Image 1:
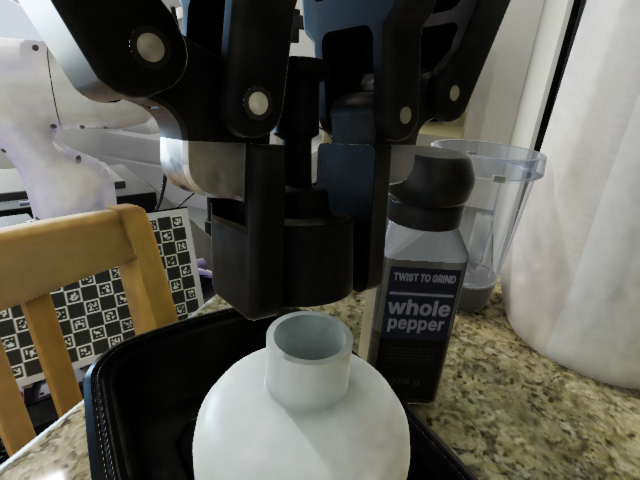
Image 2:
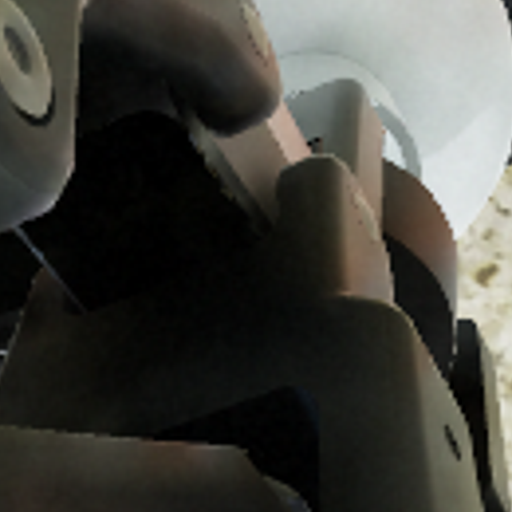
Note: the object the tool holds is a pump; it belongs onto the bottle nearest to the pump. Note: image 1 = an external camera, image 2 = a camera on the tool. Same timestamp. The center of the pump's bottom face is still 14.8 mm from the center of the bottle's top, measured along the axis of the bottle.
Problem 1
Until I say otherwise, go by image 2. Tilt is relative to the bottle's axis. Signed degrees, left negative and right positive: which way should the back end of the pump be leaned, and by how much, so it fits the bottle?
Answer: +12°

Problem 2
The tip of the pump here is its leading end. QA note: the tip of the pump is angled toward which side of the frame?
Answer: Right

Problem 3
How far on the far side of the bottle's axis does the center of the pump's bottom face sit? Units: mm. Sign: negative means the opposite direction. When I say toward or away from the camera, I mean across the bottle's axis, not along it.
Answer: 3

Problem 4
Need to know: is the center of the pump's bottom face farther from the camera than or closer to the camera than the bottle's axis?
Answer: Farther
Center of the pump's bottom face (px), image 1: (299, 288)
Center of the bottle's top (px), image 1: (309, 335)
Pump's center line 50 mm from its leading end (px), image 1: (296, 86)
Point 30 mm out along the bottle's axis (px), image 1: (316, 235)
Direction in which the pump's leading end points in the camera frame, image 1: [0.00, 0.98, 0.21]
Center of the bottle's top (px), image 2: (323, 181)
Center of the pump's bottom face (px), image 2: (334, 258)
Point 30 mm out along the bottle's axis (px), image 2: (353, 288)
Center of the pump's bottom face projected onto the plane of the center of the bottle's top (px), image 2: (321, 208)
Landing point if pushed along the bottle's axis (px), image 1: (297, 335)

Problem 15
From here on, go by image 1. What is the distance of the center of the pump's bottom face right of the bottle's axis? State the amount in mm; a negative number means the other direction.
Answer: -4

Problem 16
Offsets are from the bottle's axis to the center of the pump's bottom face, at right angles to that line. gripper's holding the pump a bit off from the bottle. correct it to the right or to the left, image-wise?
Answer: to the right

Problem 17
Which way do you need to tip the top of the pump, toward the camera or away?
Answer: toward
